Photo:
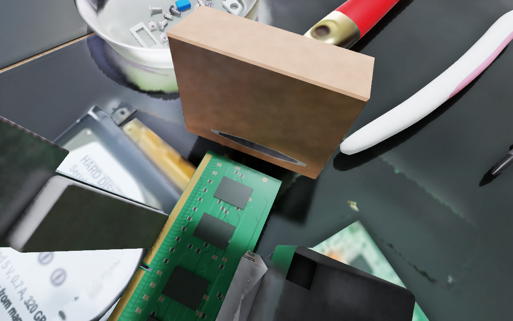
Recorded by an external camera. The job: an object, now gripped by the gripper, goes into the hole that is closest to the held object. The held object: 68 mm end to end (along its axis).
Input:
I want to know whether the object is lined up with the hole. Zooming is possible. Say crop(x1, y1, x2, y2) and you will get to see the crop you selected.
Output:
crop(90, 41, 370, 321)
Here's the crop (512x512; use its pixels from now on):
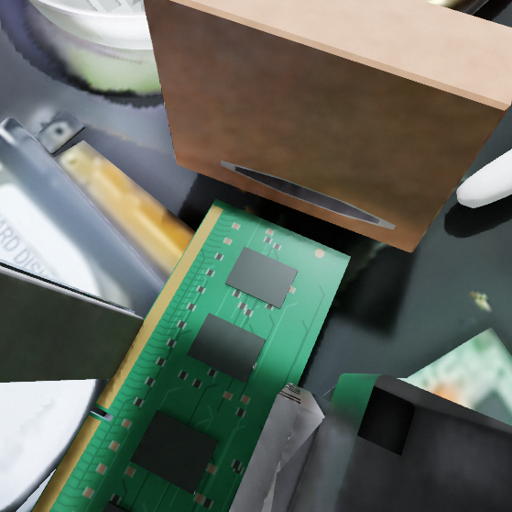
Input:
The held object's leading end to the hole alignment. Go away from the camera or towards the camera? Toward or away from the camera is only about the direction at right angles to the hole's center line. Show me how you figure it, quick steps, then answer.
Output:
Leading end at [281, 227], hole at [305, 194]
Gap along the axis ≈ 6.1 mm
Pushed straight in, it lands at [292, 205]
Its miss has a component of 15.4 px away from the camera
Scale that way ≈ 2.87 px/mm
Offset = 15.4 / 2.87 = 5.4 mm
=> Towards
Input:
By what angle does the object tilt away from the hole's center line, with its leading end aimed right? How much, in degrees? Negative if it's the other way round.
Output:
0
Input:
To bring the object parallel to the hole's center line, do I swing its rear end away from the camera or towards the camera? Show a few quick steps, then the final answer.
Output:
If it were straight, the object would be seen about 59° from end-on
It's seen about 71° from end-on
Its rear end leans 71 - 59 = 12° away from the camera, so its leading end points towards the camera
=> Towards
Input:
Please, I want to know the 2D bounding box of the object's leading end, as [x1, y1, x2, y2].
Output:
[215, 198, 350, 258]
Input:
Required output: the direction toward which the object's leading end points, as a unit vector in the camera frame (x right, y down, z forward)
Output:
[0.41, -0.84, 0.37]
